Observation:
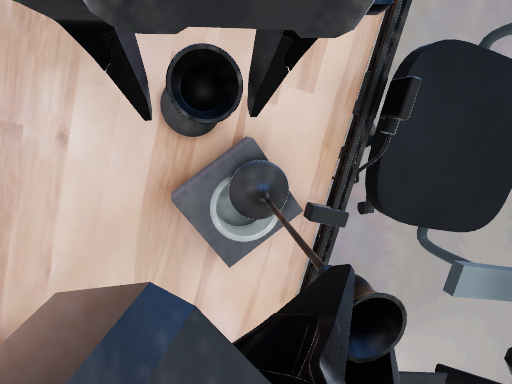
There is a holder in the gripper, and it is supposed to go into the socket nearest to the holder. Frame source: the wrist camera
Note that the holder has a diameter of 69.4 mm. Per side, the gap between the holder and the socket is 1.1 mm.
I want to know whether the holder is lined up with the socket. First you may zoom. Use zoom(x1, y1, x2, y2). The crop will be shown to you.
zoom(130, 90, 360, 320)
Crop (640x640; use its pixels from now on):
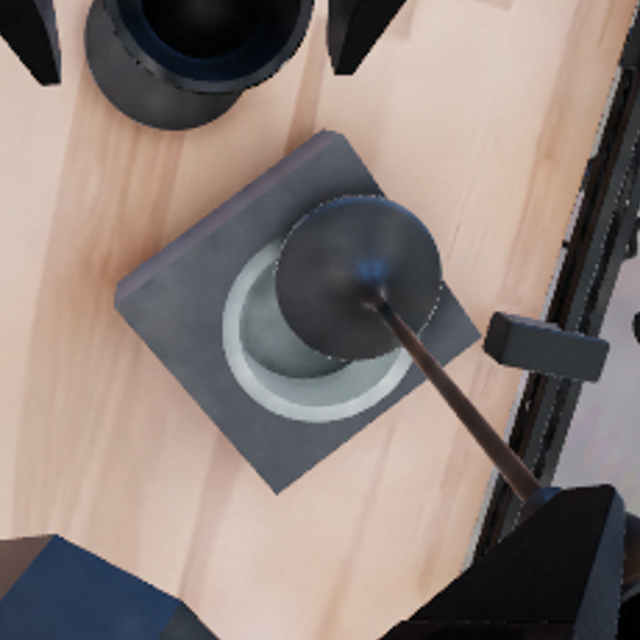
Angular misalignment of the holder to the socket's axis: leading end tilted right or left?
Right
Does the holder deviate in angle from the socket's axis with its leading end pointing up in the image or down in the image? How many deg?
Up, 1 deg
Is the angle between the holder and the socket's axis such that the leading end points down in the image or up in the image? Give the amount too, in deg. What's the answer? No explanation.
Up, 1 deg
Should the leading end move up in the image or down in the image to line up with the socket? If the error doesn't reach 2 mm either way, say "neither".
Down
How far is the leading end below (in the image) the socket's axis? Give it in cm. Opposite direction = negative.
-2.08
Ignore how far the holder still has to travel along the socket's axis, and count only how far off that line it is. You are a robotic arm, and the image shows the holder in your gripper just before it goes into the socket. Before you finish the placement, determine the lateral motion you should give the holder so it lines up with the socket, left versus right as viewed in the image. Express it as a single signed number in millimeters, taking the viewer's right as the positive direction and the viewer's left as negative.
-13.2 mm
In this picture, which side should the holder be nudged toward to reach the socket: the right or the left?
It should be nudged toward the left.
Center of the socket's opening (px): (325, 326)
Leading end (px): (358, 278)
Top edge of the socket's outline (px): (324, 241)
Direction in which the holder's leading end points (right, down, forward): [-0.19, -0.25, 0.95]
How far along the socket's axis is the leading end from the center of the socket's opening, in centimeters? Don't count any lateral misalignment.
Unclear at this size: probably 0.00 to 2.10 cm. A closer look would settle it.
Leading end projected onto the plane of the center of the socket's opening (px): (355, 276)
